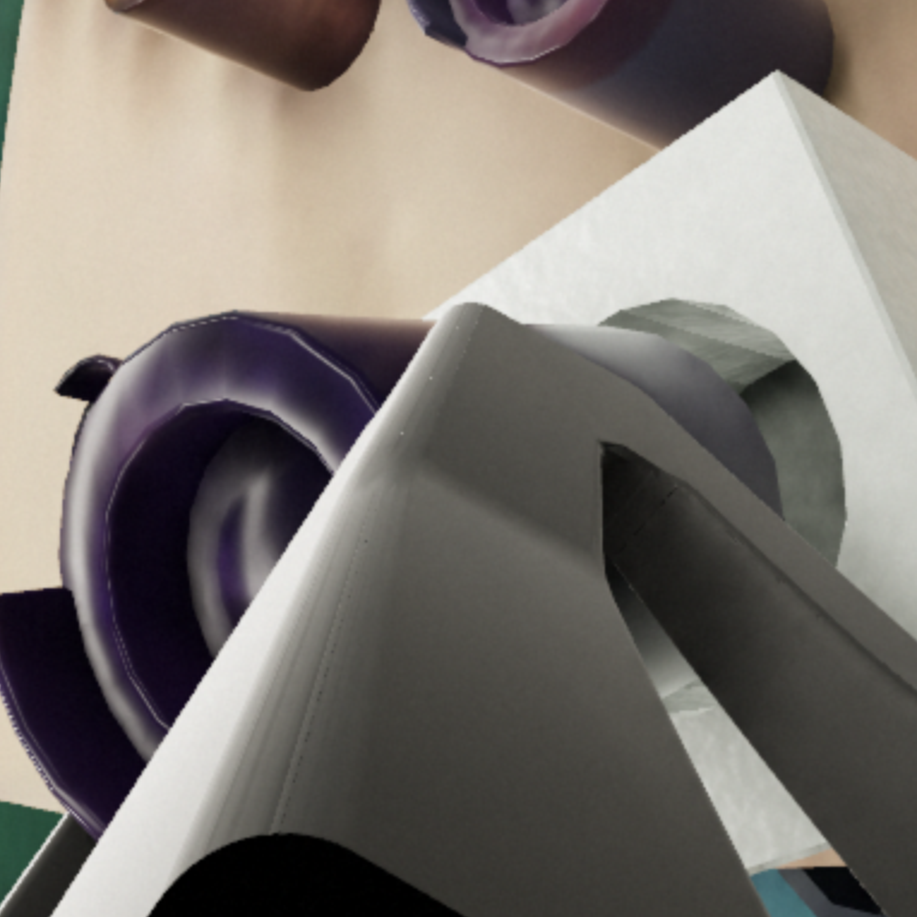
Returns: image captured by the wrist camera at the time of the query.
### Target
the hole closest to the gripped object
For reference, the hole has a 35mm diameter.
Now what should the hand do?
Swing the gripped object's tail end 9° toward the top of the picture and 10° further from the camera, pivoting on its leading end. Move the gripped object 1.7 mm nearer to the camera. Then push it straight in.
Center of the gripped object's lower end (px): x=608, y=513
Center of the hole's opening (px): x=654, y=506
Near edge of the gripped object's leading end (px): x=787, y=523
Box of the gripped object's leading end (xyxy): [453, 327, 786, 693]
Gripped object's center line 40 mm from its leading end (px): x=265, y=587
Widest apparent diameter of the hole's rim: 417 px
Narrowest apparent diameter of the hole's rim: 345 px
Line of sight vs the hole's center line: 36°
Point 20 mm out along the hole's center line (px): x=489, y=487
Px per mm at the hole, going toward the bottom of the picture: 12.0
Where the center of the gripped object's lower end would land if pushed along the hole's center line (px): x=636, y=515
